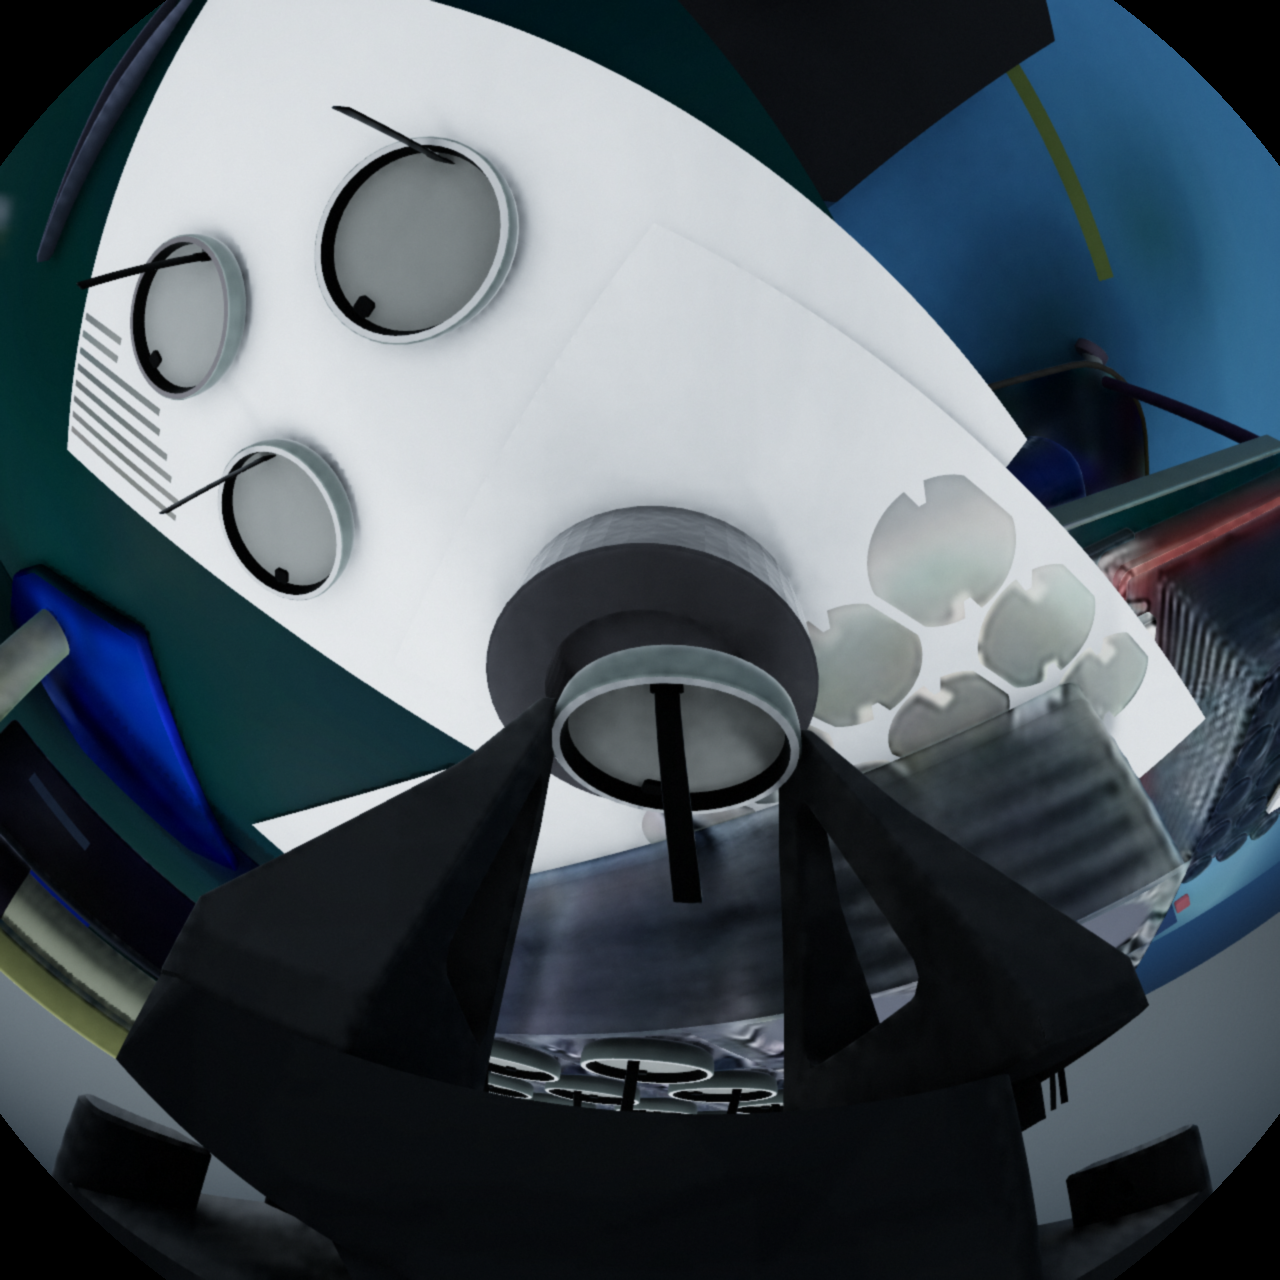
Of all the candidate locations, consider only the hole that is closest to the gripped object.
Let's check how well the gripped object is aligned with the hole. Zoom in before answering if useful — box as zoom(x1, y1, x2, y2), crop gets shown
zoom(350, 530, 910, 1090)
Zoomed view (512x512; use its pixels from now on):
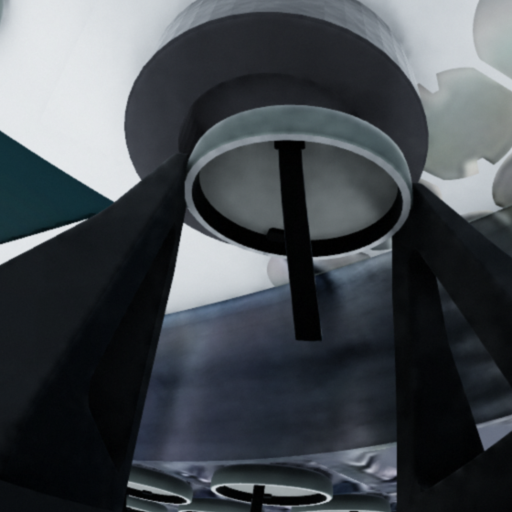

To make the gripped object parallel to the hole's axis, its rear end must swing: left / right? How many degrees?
0°

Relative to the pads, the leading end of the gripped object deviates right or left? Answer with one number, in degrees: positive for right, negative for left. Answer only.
+2

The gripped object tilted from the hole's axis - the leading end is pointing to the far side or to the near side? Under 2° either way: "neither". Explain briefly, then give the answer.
If it were straight, the gripped object would be seen about 42° from end-on
It's seen about 54° from end-on
Its rear end leans 54 - 42 = 12° to the far side, so its leading end points to the near side
Answer: Near side

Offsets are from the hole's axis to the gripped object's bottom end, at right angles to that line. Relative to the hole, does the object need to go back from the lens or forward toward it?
Back from the lens, 10.5 mm.

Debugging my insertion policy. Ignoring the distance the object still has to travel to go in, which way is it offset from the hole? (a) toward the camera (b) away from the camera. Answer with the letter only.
a

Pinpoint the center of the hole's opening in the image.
[273, 156]

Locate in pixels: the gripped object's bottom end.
[299, 174]

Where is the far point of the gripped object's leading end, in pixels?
[291, 226]

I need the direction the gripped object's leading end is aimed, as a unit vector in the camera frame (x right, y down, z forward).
[0.11, -0.71, 0.70]

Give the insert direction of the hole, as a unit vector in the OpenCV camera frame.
[0.09, -0.56, 0.83]

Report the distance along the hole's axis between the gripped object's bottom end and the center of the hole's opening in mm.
17.3 mm

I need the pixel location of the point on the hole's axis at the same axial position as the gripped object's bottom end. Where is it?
[267, 204]

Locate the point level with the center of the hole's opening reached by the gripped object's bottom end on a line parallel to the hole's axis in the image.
[302, 126]
